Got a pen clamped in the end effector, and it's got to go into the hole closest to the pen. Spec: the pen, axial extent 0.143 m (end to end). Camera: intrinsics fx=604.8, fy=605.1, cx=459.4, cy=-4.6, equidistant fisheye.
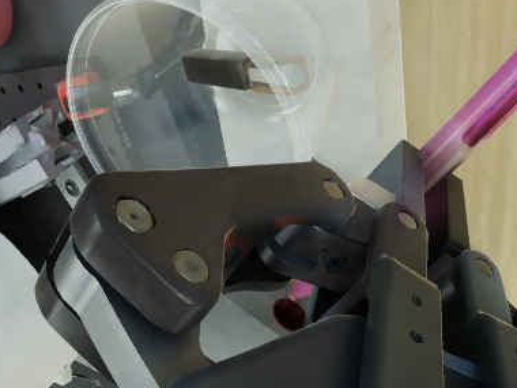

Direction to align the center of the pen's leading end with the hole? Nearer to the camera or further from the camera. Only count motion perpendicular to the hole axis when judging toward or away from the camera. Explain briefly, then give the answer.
Leading end at (292, 297), hole at (290, 315)
Gap along the axis ≈ 3.4 mm
Pushed straight in, it lands at (287, 301)
Its miss has a component of 6.5 px further from the camera
Scale that way ≈ 2.18 px/mm
Offset = 6.5 / 2.18 = 3.0 mm
Final answer: Nearer
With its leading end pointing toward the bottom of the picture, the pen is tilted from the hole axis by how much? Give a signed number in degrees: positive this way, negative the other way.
+2
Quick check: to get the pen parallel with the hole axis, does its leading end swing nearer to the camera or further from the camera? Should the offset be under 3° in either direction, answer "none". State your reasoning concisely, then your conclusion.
Leading end at (292, 297)
50 mm back along its center line: (380, 215)
If it were straight, that would be at (378, 225)
The difference has a component of 8.3 px further from the camera
At about 2.1 px/mm, that's 8.3 / 2.1 = 4.0 mm
Its tail end leans asin(4.0 / 50) = 5° that way, so its leading end points nearer to the camera
Final answer: Further
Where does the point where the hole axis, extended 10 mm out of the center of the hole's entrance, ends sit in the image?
(305, 303)
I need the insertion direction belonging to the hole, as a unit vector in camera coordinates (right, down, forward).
[-0.65, 0.70, 0.31]
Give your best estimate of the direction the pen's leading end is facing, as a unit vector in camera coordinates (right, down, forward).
[-0.65, 0.72, 0.23]
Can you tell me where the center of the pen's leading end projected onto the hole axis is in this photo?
(295, 311)
